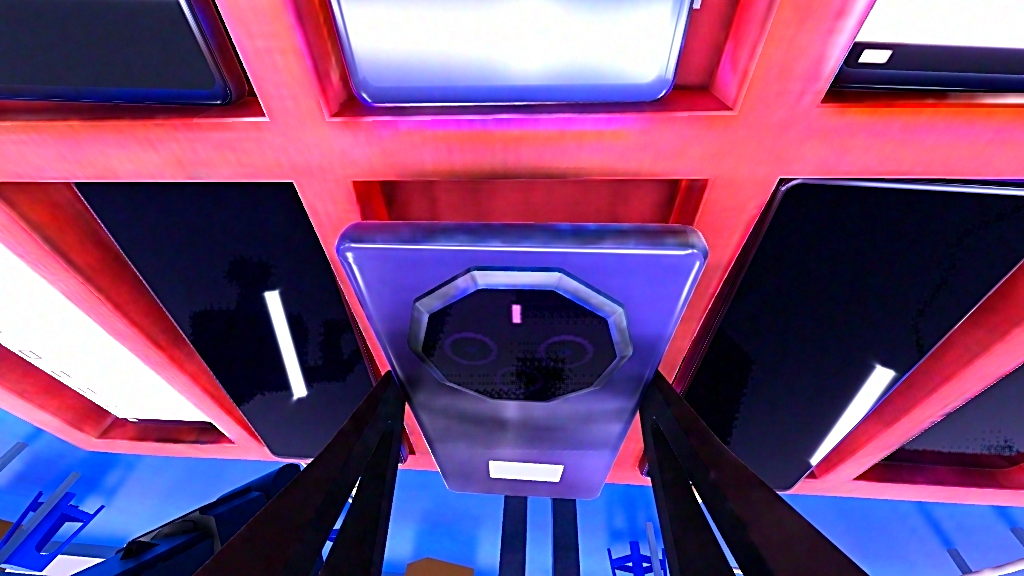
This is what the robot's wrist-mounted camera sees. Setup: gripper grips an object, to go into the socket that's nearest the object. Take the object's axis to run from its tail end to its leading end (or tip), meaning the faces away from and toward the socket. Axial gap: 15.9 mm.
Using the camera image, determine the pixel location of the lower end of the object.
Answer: (521, 405)
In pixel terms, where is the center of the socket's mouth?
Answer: (524, 373)
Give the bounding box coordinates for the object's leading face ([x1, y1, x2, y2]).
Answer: [341, 216, 704, 483]
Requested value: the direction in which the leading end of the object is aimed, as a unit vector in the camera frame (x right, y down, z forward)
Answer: [0.06, -0.71, 0.70]
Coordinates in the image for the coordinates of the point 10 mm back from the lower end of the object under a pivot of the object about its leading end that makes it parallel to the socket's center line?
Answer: (519, 430)
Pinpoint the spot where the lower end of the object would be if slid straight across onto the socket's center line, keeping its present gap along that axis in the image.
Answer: (522, 408)
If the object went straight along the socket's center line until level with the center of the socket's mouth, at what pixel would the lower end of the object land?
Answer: (523, 369)
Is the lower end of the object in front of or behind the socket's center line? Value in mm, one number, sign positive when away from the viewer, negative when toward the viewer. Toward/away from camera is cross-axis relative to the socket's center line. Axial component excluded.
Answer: -2.3
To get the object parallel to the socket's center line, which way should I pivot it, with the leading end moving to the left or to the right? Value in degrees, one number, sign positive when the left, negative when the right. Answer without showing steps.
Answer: -1
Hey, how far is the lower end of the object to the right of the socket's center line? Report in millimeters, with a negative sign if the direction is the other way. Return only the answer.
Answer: -0.6
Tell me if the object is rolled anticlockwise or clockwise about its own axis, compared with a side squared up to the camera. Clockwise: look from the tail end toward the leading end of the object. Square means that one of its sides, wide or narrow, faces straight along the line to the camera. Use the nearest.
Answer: Anticlockwise
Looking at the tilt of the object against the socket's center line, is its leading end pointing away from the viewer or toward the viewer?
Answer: Toward
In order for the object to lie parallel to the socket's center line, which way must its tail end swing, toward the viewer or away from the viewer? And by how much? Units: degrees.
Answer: 4° toward
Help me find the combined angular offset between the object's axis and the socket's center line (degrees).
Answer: 4
